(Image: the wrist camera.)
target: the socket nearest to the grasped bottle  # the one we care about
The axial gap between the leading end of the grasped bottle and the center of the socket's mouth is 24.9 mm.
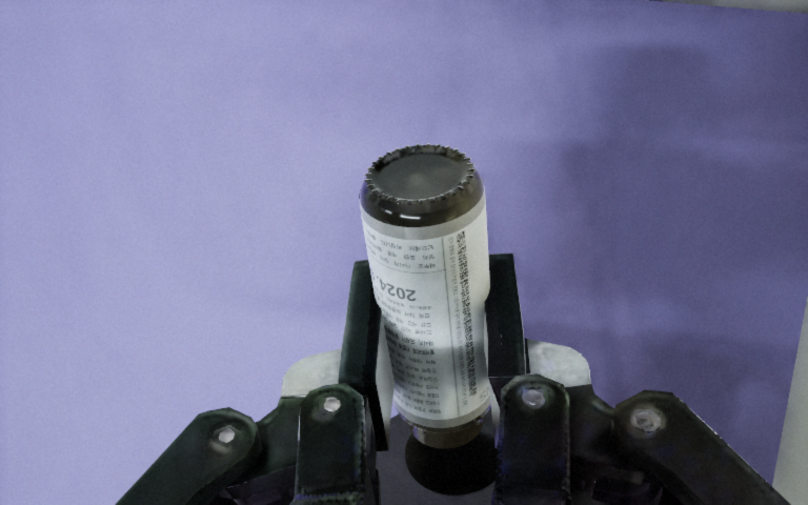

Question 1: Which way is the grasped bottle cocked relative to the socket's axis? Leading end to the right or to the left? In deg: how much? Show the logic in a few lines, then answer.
Leading end at (446, 418)
50 mm back along its center line: (428, 255)
If it were straight, that would be at (423, 257)
The difference has a component of 5.1 px to the right
At about 4.95 px/mm, that's 5.1 / 4.95 = 1.0 mm
Its back end leans asin(1.0 / 50) = 1° that way, so its leading end points to the left
Final answer: left, 1°
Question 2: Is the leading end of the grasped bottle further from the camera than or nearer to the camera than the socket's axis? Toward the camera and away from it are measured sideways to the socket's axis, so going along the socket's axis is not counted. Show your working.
Leading end at (446, 418), socket at (456, 450)
Gap along the axis ≈ 24.9 mm
Pushed straight in, it lands at (455, 480)
Its miss has a component of 29.7 px nearer to the camera
Scale that way ≈ 3.16 px/mm
Offset = 29.7 / 3.16 = 9.4 mm
Final answer: nearer
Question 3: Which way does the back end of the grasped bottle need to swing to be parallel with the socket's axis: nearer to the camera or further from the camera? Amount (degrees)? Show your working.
If it were straight, the grasped bottle would be seen about 40° from end-on
It's seen about 41° from end-on
Its back end leans 41 - 40 = 1° further from the camera, so its leading end points nearer to the camera
Final answer: nearer, 1°
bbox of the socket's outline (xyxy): [404, 409, 509, 495]
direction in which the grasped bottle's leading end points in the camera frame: [0.10, 0.78, 0.61]
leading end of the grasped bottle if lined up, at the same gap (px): (448, 387)
